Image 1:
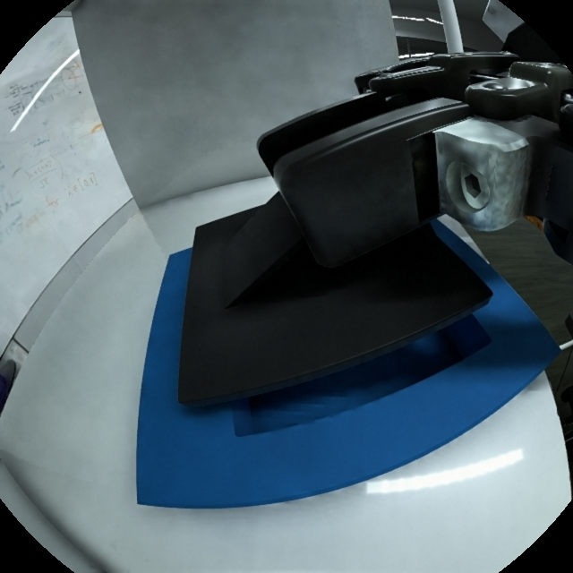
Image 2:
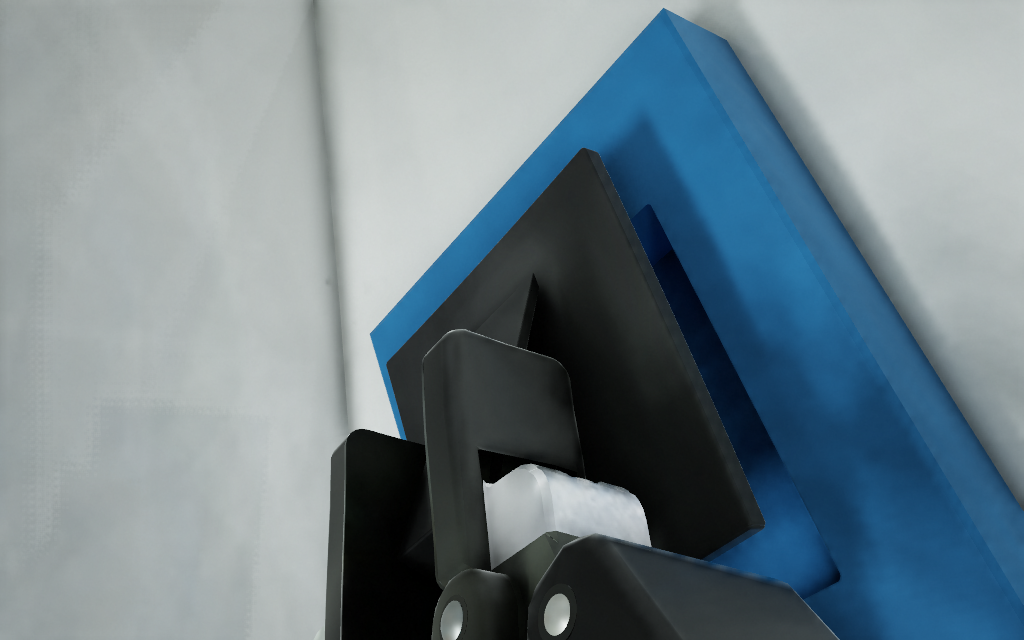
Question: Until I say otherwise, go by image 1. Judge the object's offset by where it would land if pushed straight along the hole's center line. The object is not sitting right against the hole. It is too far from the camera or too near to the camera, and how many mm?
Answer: Too far from the camera, by 1.9 mm.

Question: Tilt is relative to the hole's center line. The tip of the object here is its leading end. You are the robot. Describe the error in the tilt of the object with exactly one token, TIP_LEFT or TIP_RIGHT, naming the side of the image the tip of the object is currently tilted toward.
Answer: TIP_RIGHT

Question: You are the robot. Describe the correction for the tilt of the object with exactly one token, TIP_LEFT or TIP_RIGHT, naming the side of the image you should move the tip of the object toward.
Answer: TIP_LEFT

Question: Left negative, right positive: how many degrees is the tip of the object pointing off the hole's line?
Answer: 2°

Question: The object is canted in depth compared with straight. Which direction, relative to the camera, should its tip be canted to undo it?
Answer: Toward the camera

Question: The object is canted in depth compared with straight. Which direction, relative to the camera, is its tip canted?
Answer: Away from the camera

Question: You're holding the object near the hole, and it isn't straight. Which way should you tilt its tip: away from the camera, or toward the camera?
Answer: toward

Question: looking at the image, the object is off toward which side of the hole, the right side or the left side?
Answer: the left side
